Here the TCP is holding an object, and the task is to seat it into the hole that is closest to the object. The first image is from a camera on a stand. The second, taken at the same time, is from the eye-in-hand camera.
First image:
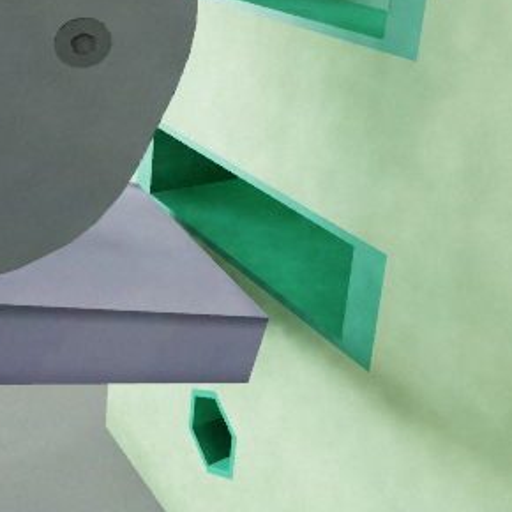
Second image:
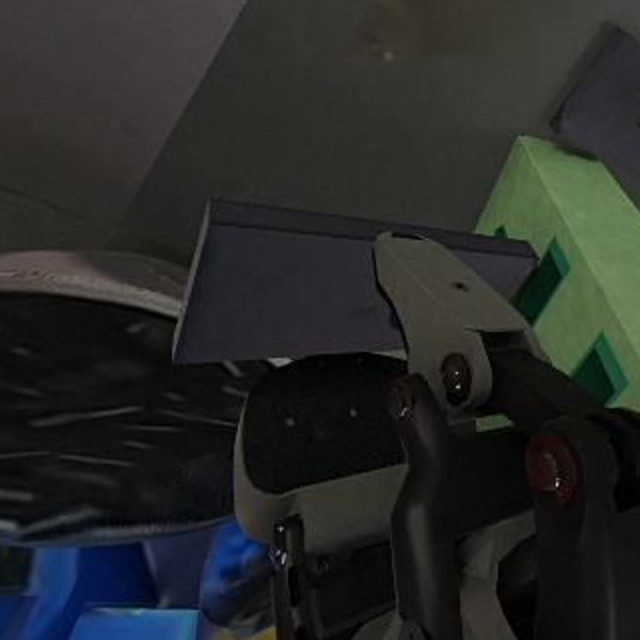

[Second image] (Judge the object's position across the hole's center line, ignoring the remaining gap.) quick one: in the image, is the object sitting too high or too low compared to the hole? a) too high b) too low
a
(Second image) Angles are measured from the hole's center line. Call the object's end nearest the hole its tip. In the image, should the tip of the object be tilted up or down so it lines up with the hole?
down
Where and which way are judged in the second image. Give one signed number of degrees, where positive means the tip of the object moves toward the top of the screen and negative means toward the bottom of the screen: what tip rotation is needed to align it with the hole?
-5
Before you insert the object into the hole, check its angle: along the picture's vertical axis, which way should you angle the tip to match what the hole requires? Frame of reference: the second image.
Down
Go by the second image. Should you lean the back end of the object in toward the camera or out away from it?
away
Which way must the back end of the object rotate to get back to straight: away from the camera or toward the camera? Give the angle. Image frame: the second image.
Away from the camera, 15°
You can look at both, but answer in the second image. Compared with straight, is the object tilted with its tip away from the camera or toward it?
It's tilted with its tip away from the camera.
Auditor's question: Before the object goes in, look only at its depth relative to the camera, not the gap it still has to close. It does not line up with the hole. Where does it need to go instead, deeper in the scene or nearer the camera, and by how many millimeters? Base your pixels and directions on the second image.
Nearer the camera, 4.5 mm
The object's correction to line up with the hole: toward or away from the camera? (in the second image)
Toward
